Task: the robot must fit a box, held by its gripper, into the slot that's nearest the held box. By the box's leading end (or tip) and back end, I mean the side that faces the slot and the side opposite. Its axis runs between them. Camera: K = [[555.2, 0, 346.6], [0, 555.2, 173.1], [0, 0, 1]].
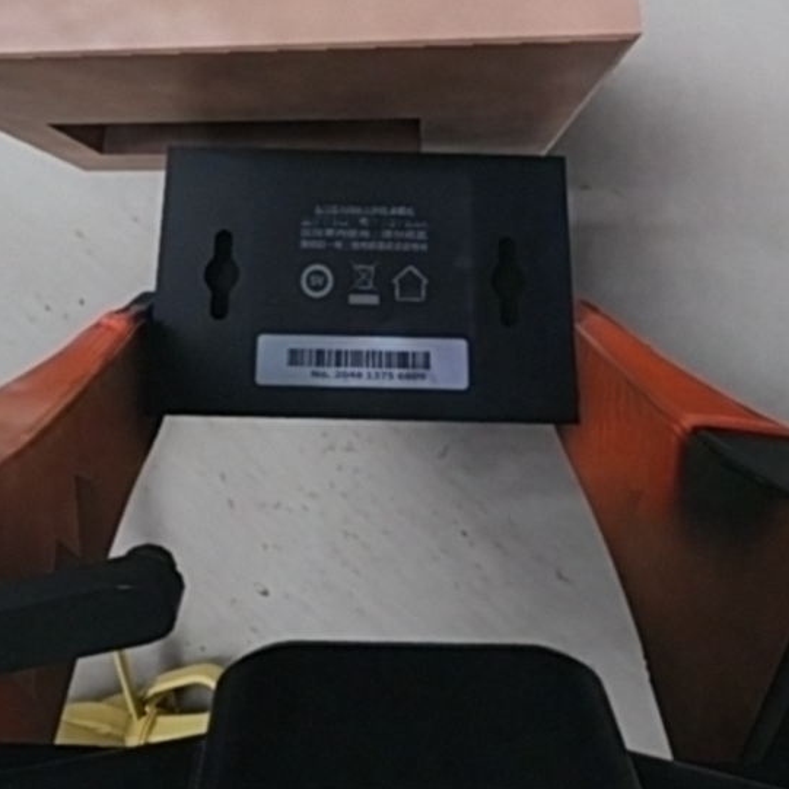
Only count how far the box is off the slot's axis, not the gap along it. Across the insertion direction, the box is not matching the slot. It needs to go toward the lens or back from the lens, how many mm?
Back from the lens, 5 mm.

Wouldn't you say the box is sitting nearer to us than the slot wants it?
Yes

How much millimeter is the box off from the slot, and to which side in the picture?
28 mm to the right

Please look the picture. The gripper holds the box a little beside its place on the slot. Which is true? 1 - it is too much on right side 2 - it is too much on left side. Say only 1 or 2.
1

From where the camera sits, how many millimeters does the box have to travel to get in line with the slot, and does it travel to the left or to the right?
28 mm, to the left

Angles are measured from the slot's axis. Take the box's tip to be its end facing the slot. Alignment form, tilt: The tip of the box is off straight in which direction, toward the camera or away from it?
The tip is off straight by 4° toward the camera.

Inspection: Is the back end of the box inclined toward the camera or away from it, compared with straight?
The back end is inclined 4° away from the camera.
